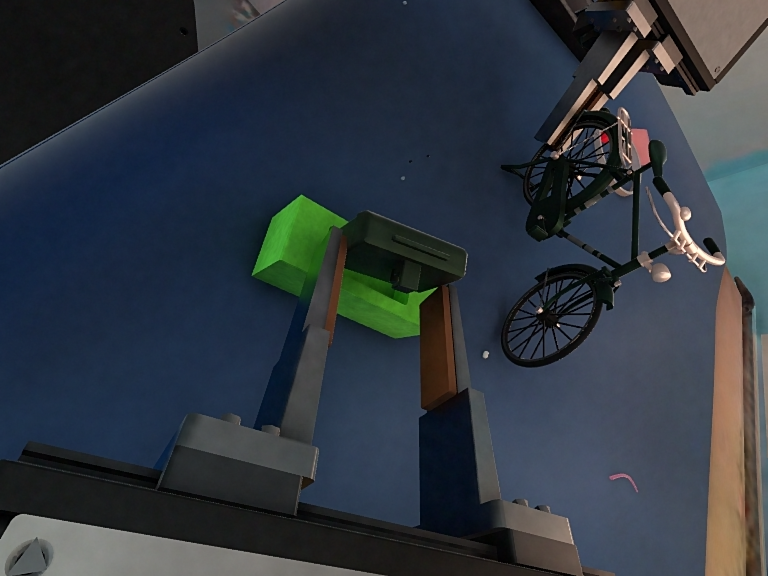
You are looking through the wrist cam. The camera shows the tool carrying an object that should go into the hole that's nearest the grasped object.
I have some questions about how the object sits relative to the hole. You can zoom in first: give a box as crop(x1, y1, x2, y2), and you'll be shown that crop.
crop(260, 140, 540, 420)
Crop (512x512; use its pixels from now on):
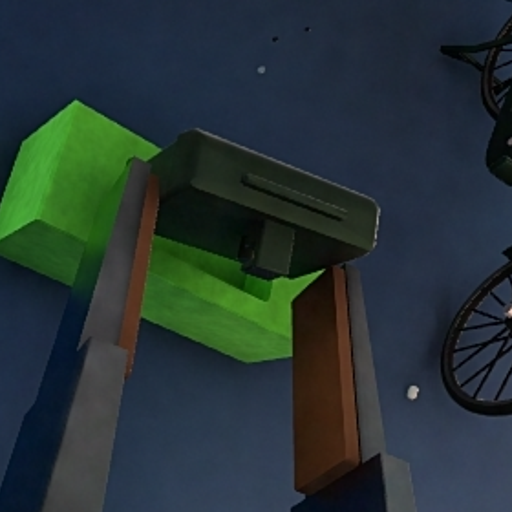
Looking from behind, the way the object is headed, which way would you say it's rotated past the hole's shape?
Counterclockwise.
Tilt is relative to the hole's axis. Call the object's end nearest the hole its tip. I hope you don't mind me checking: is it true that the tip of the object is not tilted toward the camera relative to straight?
Yes
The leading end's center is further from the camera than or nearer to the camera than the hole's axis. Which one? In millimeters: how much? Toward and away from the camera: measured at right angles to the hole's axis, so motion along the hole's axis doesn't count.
4.3 mm nearer
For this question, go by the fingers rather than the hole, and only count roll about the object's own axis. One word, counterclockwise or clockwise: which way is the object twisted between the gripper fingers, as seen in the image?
counterclockwise
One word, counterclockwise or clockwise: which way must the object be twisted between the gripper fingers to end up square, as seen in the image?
clockwise
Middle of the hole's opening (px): (201, 232)
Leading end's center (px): (217, 225)
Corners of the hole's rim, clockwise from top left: (128, 155), (281, 240), (268, 303), (107, 224)
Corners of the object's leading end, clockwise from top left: (135, 165), (302, 226), (294, 281), (121, 225)
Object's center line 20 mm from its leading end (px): (263, 202)
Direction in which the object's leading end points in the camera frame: [-0.45, 0.17, 0.87]
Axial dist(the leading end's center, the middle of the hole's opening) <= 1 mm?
No
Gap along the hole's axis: 11.7 mm
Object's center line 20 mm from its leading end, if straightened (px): (277, 202)
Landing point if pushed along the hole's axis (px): (187, 237)
